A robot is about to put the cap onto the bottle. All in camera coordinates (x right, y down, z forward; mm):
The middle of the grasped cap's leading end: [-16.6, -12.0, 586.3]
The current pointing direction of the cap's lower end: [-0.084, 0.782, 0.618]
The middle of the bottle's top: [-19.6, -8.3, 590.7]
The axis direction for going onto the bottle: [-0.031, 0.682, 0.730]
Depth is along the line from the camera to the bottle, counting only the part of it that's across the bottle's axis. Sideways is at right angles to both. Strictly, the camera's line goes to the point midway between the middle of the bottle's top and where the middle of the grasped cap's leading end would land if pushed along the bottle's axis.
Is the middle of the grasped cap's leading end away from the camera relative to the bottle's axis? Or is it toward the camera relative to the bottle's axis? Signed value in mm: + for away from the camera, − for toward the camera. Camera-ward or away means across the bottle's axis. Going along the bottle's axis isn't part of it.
0
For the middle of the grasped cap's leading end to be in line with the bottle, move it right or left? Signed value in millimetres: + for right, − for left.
-3
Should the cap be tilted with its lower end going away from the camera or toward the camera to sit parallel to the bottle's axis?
away
